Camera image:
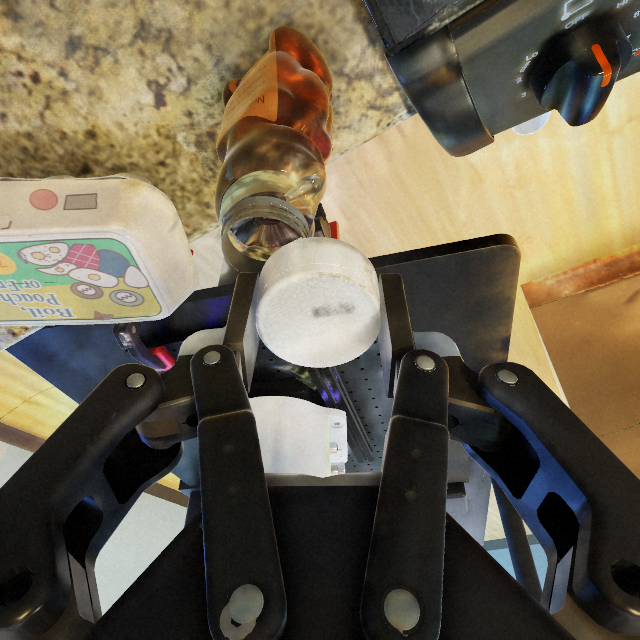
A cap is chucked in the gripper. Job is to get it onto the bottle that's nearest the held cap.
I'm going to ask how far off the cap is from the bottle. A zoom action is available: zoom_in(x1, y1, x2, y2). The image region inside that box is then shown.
zoom_in(160, 110, 470, 420)
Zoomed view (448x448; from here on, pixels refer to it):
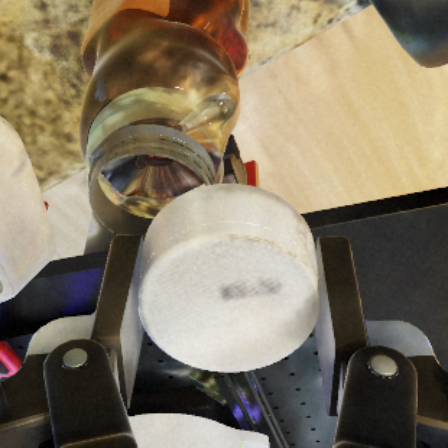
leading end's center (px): (228,258)
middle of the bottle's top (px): (151,202)
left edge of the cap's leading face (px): (142,252)
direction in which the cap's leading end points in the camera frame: [-0.01, -0.64, 0.77]
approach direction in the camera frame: [-0.01, -0.77, 0.64]
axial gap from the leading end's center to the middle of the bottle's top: 24.7 mm
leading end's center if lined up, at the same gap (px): (144,270)
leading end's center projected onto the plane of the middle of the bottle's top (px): (228,190)
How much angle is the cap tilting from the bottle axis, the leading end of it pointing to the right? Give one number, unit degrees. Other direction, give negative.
+0.8
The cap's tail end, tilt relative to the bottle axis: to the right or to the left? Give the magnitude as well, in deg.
left, 0.8°
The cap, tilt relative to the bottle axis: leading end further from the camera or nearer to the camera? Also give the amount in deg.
further, 10.3°
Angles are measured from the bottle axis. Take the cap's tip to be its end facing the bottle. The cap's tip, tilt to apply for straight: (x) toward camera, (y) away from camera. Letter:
x
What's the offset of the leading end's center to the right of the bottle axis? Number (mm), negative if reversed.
+20.2
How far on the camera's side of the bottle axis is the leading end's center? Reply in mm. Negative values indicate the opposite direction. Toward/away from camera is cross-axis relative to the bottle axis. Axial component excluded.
+5.9
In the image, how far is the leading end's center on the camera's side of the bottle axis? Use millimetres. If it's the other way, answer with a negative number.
+5.9
